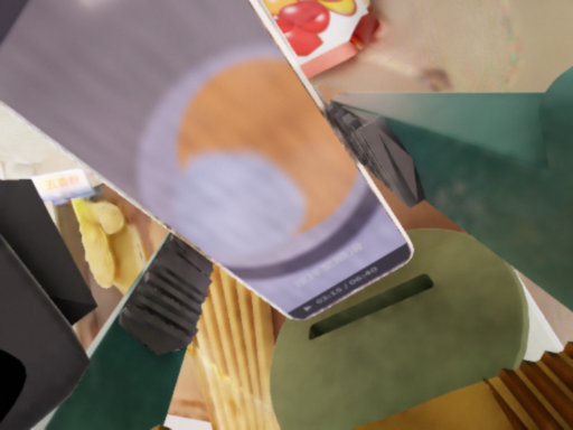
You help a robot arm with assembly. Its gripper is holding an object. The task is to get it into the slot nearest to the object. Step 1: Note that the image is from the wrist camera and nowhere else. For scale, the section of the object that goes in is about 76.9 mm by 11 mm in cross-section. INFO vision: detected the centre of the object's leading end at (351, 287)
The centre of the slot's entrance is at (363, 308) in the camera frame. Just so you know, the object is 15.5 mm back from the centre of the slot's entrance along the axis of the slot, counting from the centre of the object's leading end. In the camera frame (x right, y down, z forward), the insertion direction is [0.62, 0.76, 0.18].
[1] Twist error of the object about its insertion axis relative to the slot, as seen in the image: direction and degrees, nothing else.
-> counterclockwise 7°
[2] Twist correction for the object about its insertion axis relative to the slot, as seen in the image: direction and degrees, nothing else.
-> clockwise 7°
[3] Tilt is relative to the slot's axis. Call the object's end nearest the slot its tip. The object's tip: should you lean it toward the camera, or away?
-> toward
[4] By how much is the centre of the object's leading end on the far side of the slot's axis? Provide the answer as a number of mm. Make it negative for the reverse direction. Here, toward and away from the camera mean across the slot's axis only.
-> -1
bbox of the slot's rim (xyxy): [308, 272, 435, 341]
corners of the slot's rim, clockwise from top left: (310, 325), (426, 272), (435, 286), (308, 341)
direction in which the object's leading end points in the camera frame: [0.61, 0.64, 0.46]
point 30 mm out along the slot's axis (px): (332, 270)
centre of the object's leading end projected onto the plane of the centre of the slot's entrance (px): (367, 306)
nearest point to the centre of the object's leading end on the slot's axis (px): (347, 289)
